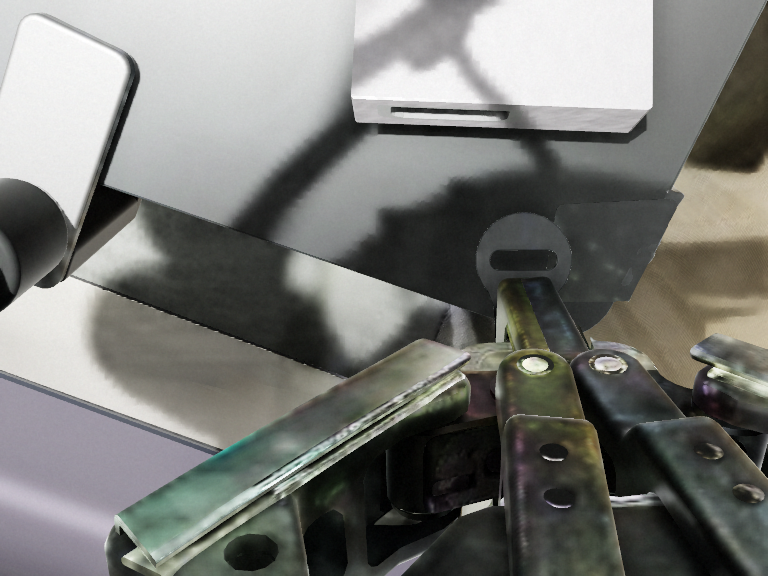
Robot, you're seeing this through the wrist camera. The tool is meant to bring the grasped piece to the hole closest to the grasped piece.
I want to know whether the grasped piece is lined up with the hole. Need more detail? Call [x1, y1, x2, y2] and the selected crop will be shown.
[350, 0, 750, 400]
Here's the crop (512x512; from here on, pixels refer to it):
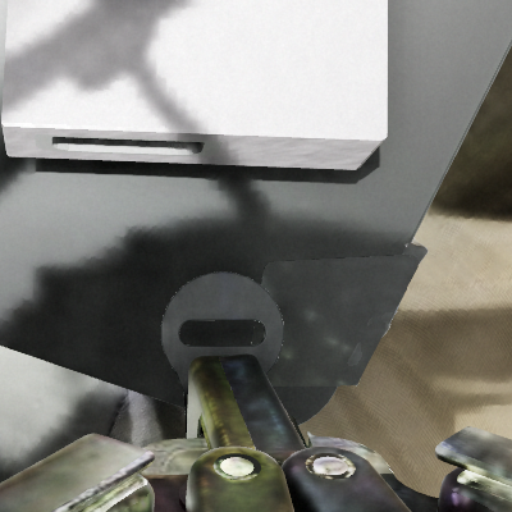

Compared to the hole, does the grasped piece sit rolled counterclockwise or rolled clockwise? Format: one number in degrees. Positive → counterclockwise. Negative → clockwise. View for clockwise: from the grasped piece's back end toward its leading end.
5

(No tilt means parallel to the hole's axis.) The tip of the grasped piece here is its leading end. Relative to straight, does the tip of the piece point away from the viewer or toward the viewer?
toward

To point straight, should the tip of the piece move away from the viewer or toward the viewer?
away

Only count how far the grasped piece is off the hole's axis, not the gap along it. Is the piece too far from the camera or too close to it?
Too far from the camera, by 4.8 mm.

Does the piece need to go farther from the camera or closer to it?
Closer to the camera, by 4.8 mm.
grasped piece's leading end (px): (221, 271)
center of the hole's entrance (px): (127, 146)
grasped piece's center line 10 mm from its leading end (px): (221, 328)
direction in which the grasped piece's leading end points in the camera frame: [0.00, -1.00, 0.00]
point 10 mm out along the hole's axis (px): (124, 202)
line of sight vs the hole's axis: 70 degrees
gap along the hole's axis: 2.08 cm
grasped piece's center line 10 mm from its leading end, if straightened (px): (220, 328)
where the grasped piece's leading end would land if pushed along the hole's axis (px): (224, 156)
